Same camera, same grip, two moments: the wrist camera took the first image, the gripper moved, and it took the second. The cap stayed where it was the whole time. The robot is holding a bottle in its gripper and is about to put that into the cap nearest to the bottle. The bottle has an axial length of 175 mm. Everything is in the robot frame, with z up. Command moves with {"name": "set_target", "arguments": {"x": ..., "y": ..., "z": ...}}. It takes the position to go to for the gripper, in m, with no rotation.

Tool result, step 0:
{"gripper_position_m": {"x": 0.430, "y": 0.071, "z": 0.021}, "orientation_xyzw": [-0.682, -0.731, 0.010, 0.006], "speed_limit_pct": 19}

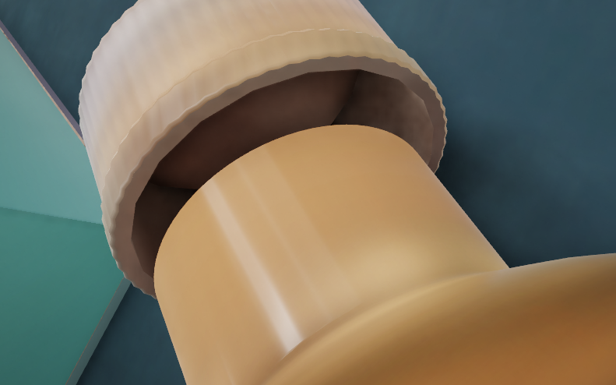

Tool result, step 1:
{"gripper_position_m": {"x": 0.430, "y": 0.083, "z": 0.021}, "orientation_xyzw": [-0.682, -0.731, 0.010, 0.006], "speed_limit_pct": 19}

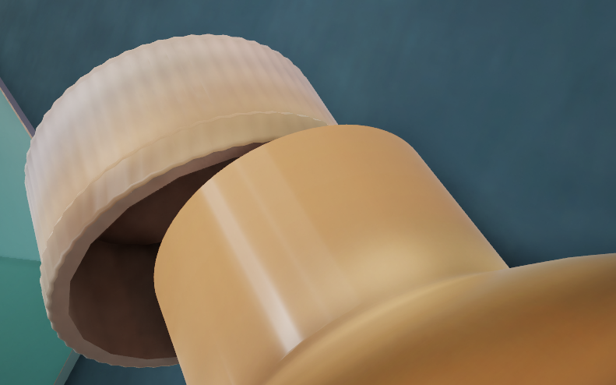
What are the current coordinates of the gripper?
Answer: {"x": 0.430, "y": 0.083, "z": 0.021}
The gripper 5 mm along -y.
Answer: {"name": "set_target", "arguments": {"x": 0.430, "y": 0.078, "z": 0.021}}
